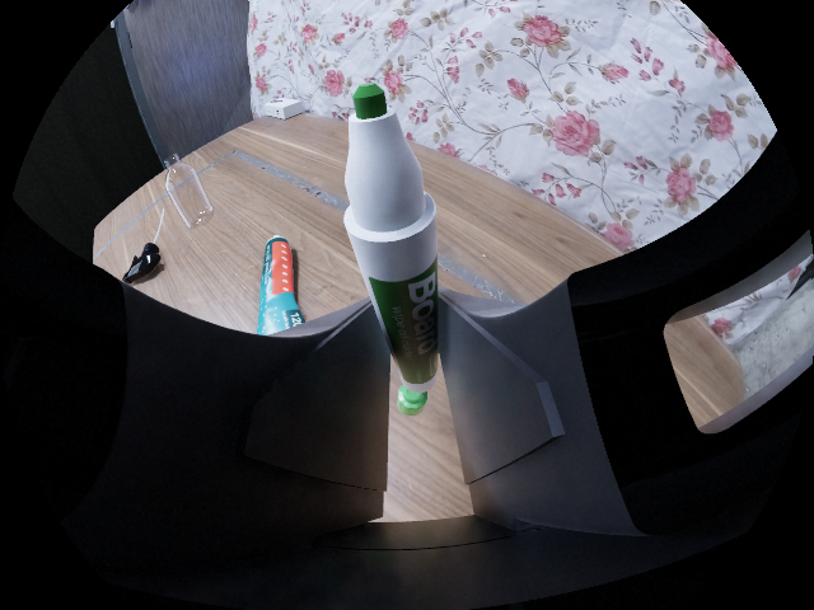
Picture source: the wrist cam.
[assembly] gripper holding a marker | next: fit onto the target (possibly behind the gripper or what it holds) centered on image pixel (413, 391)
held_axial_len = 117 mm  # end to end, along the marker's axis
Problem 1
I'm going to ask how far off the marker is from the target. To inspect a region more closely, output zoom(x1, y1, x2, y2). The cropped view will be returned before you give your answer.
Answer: zoom(360, 310, 490, 440)
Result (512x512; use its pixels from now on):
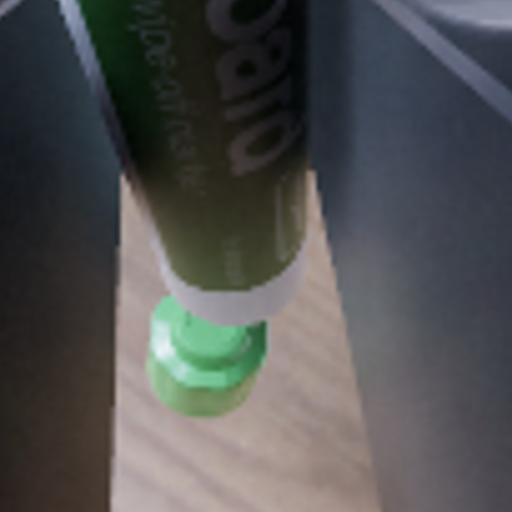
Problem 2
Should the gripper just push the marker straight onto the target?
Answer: No. Tilt the marker's top 8 degrees right, pivoting on its leading end. Move the marker 2.1 mm to the near side. Then slide it straight on.
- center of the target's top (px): (213, 319)
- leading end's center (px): (235, 258)
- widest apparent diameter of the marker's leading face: 146 px
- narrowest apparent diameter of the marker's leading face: 135 px
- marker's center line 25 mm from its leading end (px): (219, 175)
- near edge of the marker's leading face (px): (219, 327)
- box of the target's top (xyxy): [173, 282, 252, 357]
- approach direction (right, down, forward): [-0.04, 0.55, 0.84]
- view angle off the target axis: 16 degrees
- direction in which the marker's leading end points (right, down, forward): [0.10, 0.55, 0.83]
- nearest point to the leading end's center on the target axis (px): (223, 272)
